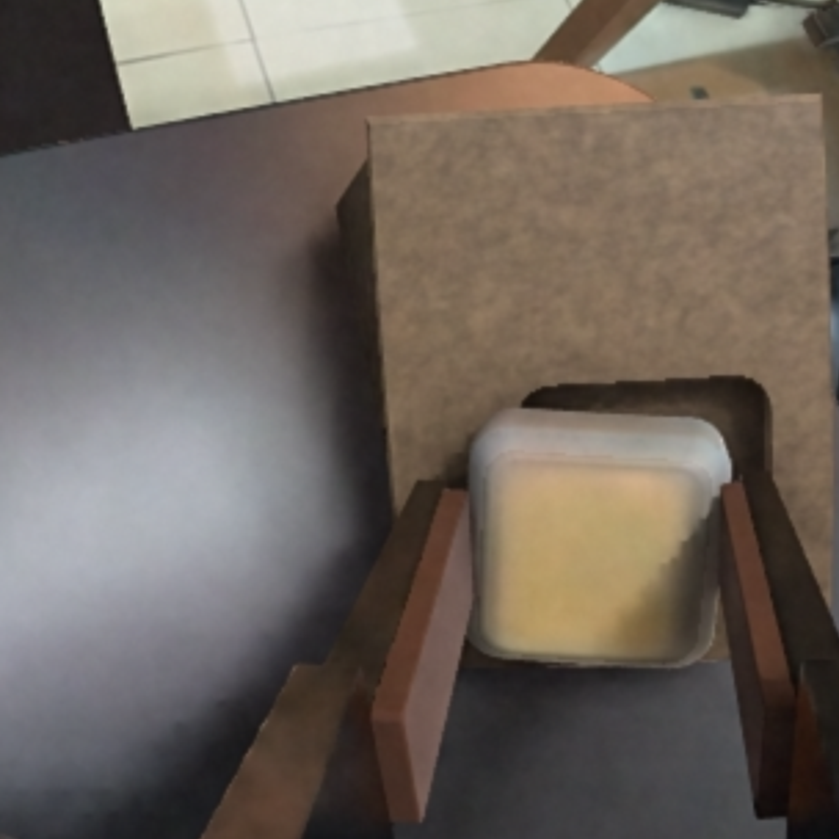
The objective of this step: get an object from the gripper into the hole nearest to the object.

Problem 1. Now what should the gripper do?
Roll the object 6° counterclockwise, as seen from its rear end. Move the object 7.3 mm right and 3.2 mm to the near side. Then push it straight in.
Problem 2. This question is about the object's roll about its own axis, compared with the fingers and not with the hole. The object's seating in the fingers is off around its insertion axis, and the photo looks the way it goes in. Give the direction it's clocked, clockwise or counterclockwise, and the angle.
clockwise, 6°
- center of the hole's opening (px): (647, 502)
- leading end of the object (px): (595, 527)
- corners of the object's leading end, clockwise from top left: (480, 402), (727, 417), (704, 640), (470, 624)
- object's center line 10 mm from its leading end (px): (593, 553)
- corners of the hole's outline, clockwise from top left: (513, 385), (771, 372), (773, 607), (529, 619)
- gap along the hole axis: 1.3 mm
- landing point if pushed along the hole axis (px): (595, 523)
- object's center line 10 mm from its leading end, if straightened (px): (593, 553)
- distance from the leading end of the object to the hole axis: 7.9 mm
